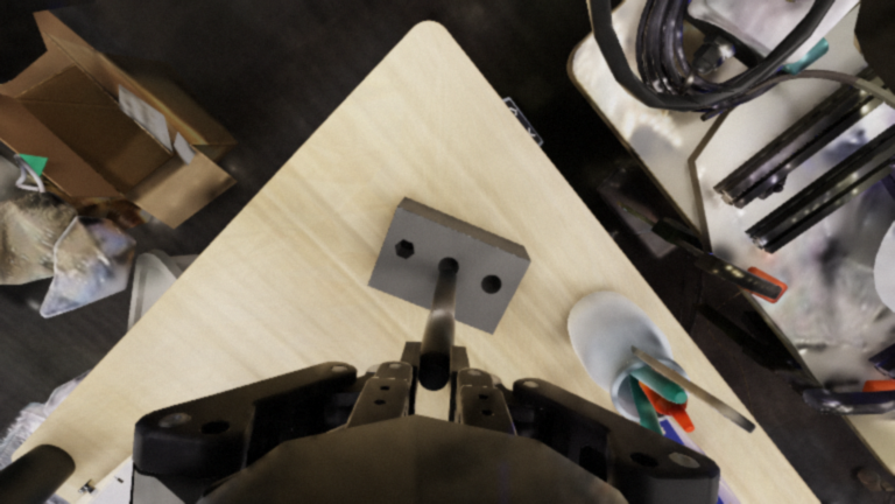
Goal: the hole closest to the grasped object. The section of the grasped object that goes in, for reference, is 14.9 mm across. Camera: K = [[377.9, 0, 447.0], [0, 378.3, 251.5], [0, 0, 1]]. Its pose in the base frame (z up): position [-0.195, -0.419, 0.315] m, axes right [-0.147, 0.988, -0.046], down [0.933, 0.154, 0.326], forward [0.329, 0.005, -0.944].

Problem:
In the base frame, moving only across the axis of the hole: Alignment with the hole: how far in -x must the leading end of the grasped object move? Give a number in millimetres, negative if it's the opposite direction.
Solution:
7.1
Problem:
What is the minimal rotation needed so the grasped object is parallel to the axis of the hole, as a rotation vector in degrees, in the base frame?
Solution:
[-1, 4, 0]
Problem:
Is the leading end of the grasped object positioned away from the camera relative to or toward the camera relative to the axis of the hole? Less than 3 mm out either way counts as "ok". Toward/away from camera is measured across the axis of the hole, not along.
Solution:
away
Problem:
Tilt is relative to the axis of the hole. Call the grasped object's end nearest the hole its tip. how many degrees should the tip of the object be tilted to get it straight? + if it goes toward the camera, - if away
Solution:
+4°
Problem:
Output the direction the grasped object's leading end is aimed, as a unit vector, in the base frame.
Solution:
[0.07, 0.01, -1.00]
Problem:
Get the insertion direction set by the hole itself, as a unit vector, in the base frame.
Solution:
[0.00, 0.00, -1.00]
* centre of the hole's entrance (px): [448, 267]
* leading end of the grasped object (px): [447, 277]
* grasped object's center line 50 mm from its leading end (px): [443, 302]
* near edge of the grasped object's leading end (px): [448, 268]
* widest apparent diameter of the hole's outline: 21 px
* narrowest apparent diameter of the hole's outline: 19 px
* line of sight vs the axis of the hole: 21 degrees
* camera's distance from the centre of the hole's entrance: 29.7 cm
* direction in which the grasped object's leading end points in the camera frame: [0.04, -0.25, 0.97]
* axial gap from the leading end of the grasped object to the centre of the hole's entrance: 5.1 mm
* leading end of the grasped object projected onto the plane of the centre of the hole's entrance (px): [447, 275]
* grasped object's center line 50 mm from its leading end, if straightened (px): [443, 307]
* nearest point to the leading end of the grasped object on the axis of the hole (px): [448, 269]
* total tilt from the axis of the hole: 4 degrees
